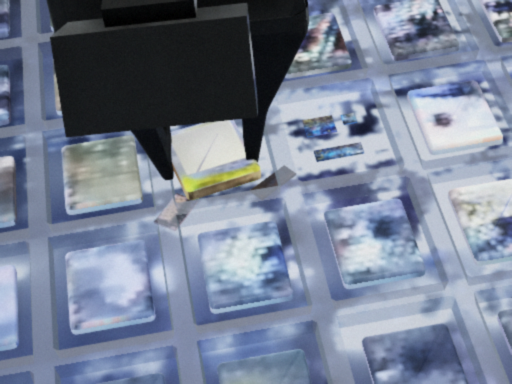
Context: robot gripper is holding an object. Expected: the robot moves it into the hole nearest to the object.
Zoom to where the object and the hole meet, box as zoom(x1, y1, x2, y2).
zoom(140, 10, 400, 270)
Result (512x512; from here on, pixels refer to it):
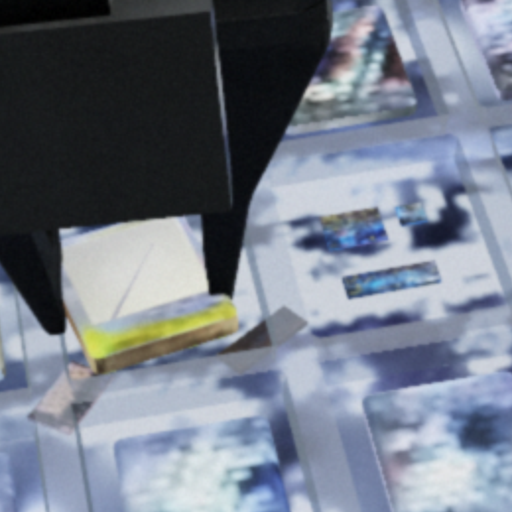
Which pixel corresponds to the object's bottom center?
(139, 299)
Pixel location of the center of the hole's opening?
(153, 270)
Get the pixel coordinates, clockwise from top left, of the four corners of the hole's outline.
(37, 201), (232, 169), (278, 345), (66, 381)
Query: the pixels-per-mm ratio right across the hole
5.6
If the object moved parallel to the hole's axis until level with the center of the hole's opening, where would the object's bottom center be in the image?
(140, 305)
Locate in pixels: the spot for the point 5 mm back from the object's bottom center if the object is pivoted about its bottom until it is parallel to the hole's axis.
(137, 279)
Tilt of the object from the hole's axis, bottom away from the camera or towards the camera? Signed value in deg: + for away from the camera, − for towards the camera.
-3
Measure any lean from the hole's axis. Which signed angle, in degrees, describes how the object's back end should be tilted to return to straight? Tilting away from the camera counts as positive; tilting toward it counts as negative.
-3°
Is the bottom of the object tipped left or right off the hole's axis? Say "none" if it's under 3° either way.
none
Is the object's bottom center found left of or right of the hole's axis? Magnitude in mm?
Left, 3.0 mm
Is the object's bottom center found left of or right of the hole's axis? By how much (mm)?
Left, 3.0 mm
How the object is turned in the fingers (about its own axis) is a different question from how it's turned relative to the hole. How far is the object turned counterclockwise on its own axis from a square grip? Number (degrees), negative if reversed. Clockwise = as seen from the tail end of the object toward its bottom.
17
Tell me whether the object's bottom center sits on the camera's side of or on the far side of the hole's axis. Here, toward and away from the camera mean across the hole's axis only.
Camera's side
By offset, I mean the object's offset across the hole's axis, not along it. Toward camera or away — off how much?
8.4 mm toward the camera.
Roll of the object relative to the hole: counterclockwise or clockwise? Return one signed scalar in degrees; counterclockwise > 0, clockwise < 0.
11
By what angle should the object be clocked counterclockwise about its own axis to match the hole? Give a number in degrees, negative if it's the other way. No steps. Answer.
-11
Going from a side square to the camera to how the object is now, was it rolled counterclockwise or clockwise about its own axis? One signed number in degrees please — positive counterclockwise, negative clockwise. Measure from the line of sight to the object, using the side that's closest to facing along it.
12
